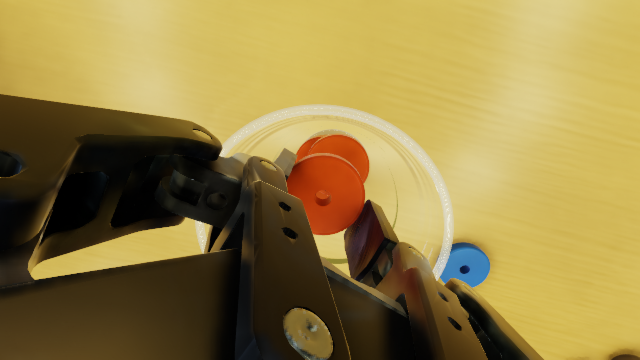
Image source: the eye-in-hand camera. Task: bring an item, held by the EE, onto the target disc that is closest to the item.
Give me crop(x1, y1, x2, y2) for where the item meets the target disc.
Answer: crop(280, 90, 420, 230)
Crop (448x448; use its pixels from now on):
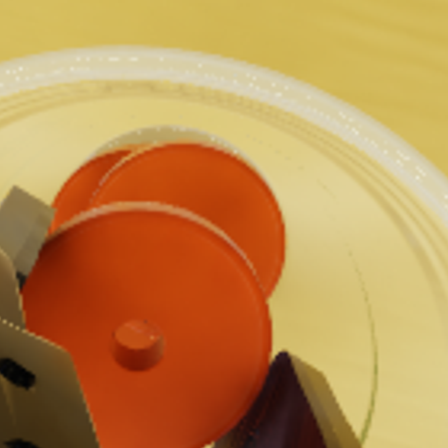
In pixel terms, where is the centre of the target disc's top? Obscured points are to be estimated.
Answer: [182, 249]
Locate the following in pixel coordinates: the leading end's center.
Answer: [137, 325]
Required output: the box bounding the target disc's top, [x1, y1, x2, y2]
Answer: [81, 147, 285, 343]
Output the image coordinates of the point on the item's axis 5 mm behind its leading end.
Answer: [137, 336]
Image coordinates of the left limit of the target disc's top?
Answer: [81, 234]
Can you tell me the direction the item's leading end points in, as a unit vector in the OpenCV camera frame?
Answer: [0.00, -0.28, 0.96]
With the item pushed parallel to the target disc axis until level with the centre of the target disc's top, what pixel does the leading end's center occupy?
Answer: [150, 260]
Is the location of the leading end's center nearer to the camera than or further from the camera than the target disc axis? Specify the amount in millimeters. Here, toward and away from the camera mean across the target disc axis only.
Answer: 3.1 mm further
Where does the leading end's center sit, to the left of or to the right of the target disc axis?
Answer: left
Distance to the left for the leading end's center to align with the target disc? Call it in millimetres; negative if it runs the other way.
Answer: -5.5
